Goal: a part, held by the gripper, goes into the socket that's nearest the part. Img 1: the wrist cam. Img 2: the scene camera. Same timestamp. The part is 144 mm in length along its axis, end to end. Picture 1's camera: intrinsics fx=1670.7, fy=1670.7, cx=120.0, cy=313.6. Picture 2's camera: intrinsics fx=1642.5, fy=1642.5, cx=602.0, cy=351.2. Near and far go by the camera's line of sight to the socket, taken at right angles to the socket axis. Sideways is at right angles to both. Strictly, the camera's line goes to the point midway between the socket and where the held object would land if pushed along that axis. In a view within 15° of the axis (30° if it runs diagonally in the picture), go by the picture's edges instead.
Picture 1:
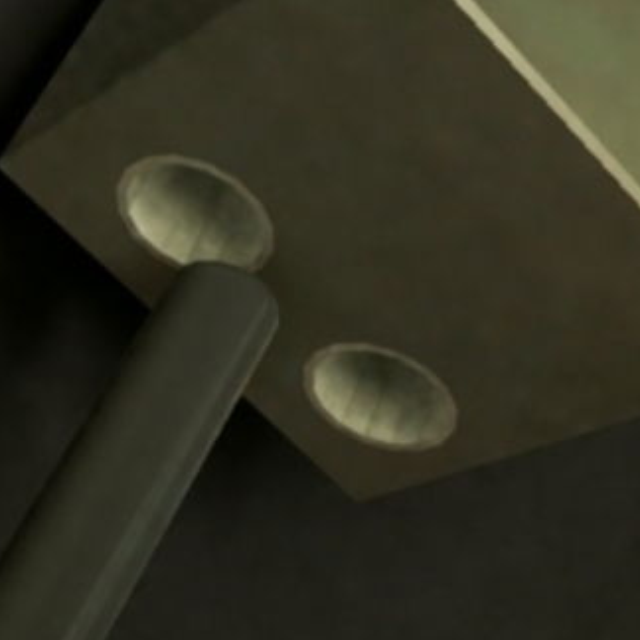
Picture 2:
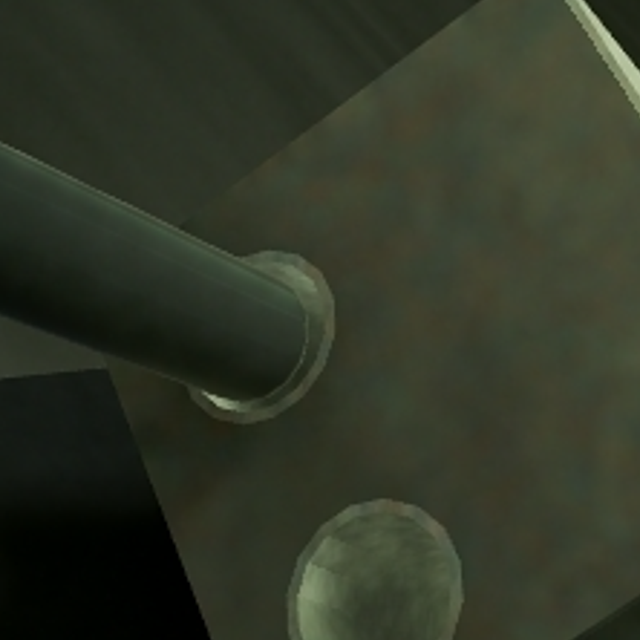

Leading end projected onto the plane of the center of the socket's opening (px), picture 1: (253, 247)
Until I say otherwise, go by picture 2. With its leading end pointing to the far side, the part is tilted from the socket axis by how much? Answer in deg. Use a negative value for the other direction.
-3
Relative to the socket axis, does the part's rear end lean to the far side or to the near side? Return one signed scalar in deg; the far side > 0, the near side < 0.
3
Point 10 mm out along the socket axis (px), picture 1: (156, 289)
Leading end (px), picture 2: (266, 344)
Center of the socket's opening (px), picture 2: (256, 335)
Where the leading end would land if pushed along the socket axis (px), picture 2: (304, 366)
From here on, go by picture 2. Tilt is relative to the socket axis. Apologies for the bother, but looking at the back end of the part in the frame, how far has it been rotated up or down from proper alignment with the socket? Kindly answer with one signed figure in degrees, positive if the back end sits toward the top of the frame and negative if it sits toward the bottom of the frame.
-5°
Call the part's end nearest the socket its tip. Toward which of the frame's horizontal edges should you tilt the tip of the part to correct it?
Toward the bottom edge
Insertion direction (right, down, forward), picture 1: [0.38, -0.70, 0.60]
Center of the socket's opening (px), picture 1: (194, 219)
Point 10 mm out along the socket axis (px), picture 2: (188, 296)
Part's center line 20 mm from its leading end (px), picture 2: (93, 269)
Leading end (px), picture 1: (233, 289)
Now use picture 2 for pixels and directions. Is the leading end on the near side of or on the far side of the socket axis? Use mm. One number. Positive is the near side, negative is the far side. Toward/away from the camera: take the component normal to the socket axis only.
6.5
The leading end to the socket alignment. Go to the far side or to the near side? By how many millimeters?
Far side, 6.5 mm
